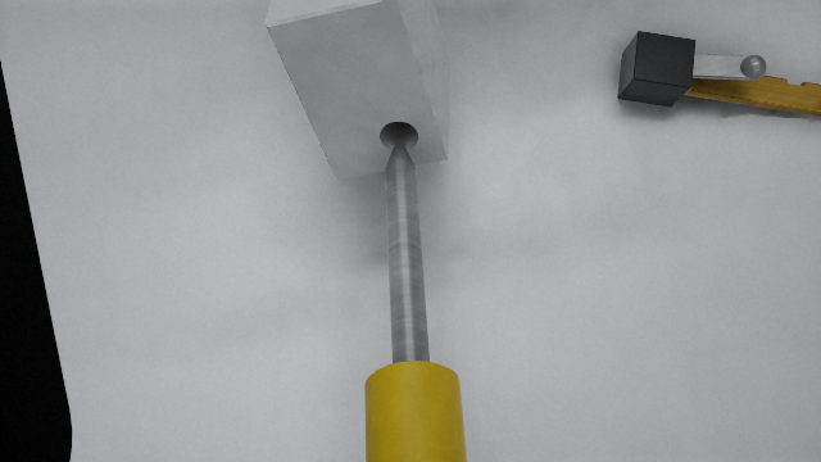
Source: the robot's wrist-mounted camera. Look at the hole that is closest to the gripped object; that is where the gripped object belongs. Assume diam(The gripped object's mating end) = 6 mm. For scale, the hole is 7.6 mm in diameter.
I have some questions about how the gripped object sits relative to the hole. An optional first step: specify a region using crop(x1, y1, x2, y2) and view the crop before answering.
crop(310, 100, 480, 270)
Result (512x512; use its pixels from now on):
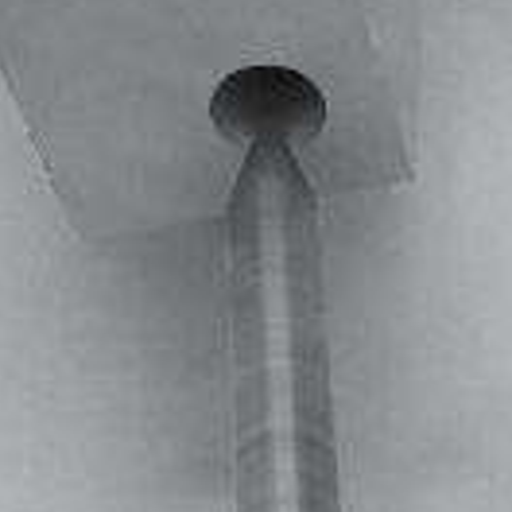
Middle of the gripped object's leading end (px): (268, 147)
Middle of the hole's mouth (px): (267, 110)
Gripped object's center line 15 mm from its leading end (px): (278, 325)
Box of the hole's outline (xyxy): [209, 64, 326, 154]
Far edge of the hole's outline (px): (264, 154)
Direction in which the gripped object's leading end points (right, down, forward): [-0.05, -0.78, 0.62]
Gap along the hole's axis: 1.7 mm
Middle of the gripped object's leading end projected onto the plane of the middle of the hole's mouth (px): (269, 129)
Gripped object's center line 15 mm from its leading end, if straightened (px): (256, 311)

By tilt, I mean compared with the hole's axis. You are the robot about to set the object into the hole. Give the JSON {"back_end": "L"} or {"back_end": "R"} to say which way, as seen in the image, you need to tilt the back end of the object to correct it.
{"back_end": "L"}

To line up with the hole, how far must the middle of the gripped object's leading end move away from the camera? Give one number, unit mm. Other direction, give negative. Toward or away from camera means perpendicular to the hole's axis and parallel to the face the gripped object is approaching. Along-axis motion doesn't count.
-1.6

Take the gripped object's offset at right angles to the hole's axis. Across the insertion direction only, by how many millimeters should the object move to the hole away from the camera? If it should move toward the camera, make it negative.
-1.6 mm

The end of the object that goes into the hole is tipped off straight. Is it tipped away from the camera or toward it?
toward
